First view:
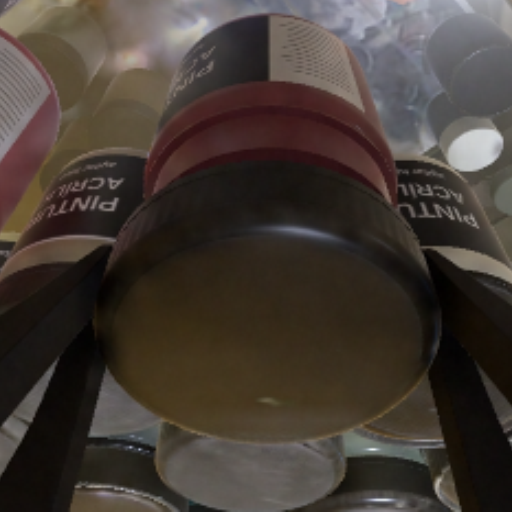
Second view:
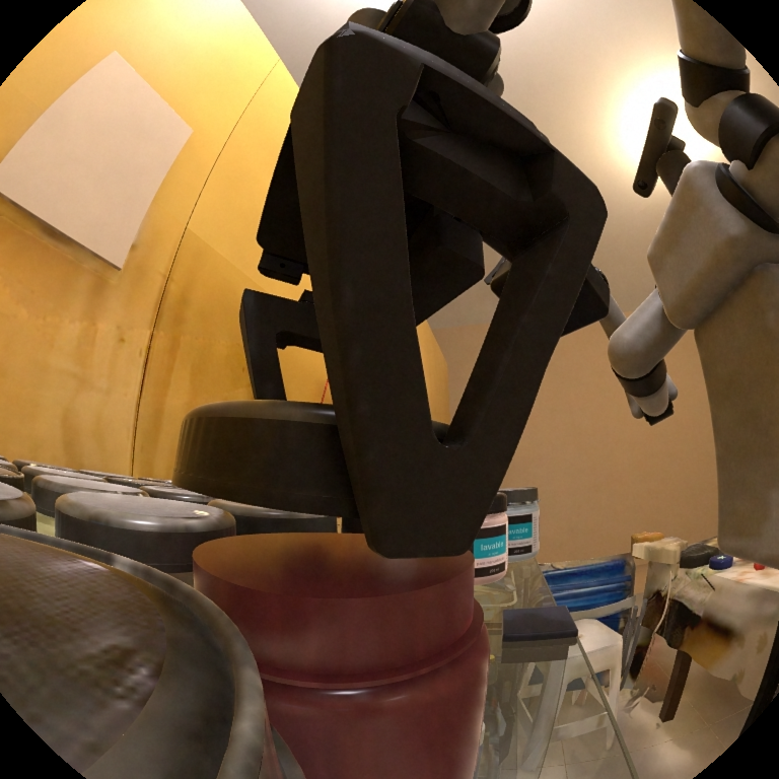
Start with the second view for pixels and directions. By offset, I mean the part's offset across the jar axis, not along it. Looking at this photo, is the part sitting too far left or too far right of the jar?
It's sitting too far left.
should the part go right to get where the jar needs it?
yes
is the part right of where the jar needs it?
no
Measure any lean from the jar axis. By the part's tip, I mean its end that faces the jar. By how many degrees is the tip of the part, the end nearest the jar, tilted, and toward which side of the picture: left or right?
4° to the left
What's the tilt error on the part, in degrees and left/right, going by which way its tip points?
4° left
